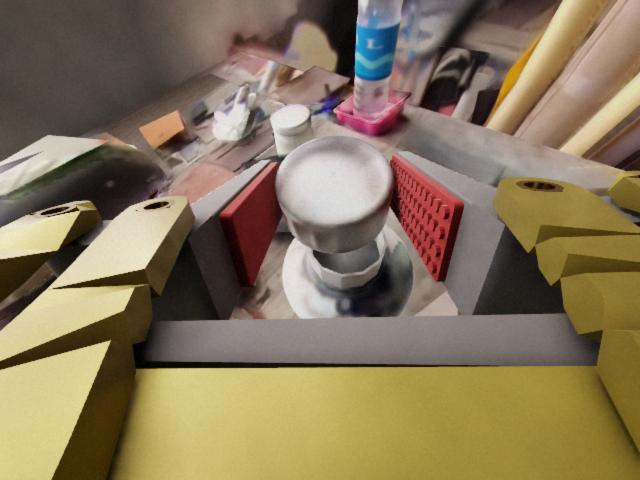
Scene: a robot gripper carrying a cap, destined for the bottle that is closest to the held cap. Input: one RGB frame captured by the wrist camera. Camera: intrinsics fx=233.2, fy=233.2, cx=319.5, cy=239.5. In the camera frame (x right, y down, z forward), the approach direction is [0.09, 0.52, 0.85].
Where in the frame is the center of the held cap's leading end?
[335, 207]
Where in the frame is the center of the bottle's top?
[345, 239]
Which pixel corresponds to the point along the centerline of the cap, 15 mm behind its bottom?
[334, 186]
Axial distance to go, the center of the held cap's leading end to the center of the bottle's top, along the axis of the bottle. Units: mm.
19.0 mm
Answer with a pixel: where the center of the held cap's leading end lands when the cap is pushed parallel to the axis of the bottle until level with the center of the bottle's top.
[336, 229]
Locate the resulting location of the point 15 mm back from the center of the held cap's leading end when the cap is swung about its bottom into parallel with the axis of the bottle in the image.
[334, 184]
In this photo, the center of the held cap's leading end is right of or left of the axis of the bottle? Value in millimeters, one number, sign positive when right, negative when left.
-4.8
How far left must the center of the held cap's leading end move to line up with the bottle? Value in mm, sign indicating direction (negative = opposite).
-4.8
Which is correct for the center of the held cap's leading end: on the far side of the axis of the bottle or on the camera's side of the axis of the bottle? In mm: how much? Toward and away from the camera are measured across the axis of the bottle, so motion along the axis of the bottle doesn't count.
Far side, 6.3 mm
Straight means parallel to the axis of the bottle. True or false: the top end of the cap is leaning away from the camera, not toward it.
False
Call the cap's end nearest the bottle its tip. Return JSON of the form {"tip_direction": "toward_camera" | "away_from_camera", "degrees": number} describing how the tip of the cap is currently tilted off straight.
{"tip_direction": "away_from_camera", "degrees": 5}
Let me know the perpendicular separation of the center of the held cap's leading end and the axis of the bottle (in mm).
8.0 mm
